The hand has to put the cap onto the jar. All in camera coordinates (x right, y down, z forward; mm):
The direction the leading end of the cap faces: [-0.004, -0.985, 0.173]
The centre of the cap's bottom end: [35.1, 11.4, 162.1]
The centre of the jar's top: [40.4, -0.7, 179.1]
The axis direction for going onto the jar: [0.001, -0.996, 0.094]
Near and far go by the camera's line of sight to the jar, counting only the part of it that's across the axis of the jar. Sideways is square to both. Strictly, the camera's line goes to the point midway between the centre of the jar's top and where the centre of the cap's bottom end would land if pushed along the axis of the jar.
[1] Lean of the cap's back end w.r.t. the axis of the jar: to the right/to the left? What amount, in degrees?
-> right, 1°
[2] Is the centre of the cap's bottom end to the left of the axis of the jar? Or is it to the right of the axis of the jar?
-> left
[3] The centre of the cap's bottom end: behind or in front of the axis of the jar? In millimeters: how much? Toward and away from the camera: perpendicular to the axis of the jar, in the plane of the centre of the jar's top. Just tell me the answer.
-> in front, 16.6 mm
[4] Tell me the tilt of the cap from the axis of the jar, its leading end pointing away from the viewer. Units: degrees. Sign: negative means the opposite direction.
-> 4
